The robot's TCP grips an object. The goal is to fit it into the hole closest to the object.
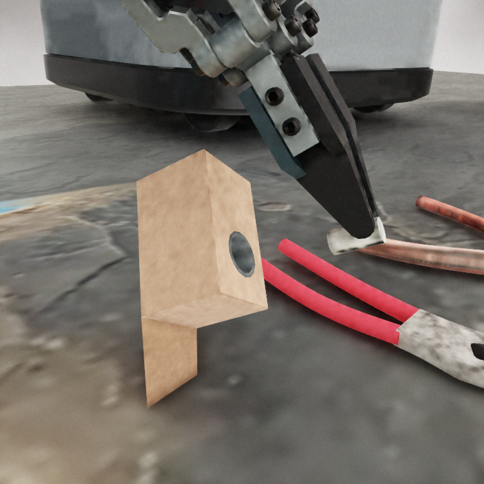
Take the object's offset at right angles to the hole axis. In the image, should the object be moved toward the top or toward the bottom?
Top
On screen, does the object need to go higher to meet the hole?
Yes
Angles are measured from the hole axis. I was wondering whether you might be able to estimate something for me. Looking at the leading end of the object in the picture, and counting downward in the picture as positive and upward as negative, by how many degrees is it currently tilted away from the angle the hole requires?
-3°
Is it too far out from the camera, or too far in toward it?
Too far out from the camera, 4 mm.
